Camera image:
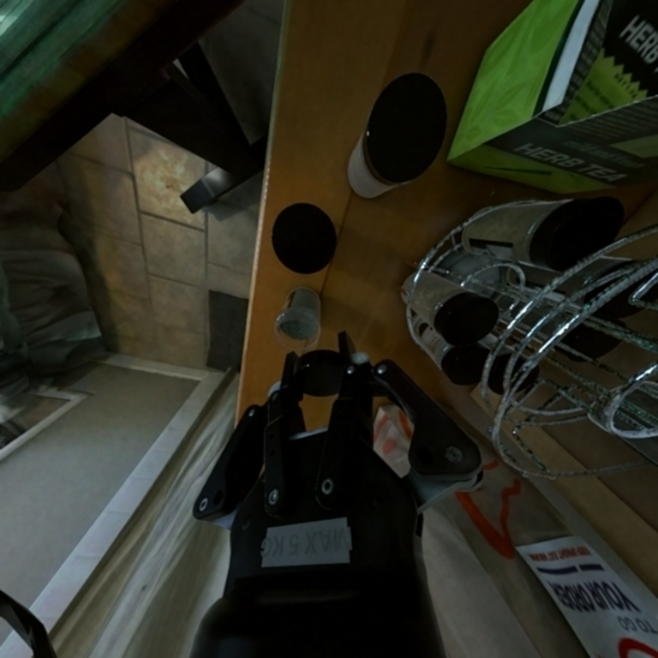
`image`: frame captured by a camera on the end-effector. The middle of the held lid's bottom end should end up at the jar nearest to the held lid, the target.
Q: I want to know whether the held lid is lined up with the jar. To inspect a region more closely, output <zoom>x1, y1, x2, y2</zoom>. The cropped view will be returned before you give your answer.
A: <zoom>230, 270, 400, 440</zoom>
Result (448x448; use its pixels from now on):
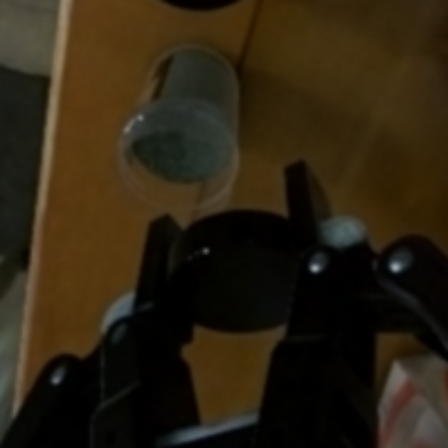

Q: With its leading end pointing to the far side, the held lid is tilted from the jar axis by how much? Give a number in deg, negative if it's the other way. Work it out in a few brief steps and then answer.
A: If it were straight, the held lid would be seen about 41° from end-on
It's seen about 52° from end-on
Its tail end leans 52 - 41 = 11° to the far side, so its leading end points to the near side
Final answer: -11

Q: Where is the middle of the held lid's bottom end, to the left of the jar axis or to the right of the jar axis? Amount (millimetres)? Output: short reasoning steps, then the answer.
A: Leading end at [243, 258], jar at [177, 162]
Gap along the axis ≈ 40.3 mm
Pushed straight on, it lands at [242, 187]
Its miss has a component of 66.8 px right
Scale that way ≈ 2.73 px/mm
Offset = 66.8 / 2.73 = 24.5 mm
Final answer: Right, 24.5 mm

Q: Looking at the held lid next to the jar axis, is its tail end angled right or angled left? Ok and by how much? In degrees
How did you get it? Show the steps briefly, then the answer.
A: Leading end at [243, 258]
10 mm back along its center line: [244, 286]
If it were straight, that would be at [243, 282]
The difference has a component of 1.2 px right
At about 3.46 px/mm, that's 1.2 / 3.46 = 0.3 mm
Its tail end leans asin(0.3 / 10) = 2° that way, so its leading end points left
Final answer: Right, 2°

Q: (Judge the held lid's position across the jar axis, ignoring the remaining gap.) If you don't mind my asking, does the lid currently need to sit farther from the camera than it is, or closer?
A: closer

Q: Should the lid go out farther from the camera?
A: No

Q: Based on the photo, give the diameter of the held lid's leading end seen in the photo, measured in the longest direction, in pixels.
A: 147 px

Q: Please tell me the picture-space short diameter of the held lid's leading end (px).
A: 91 px

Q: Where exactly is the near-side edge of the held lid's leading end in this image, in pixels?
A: [253, 208]

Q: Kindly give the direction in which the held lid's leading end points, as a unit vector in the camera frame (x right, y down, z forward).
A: [-0.05, -0.65, 0.76]
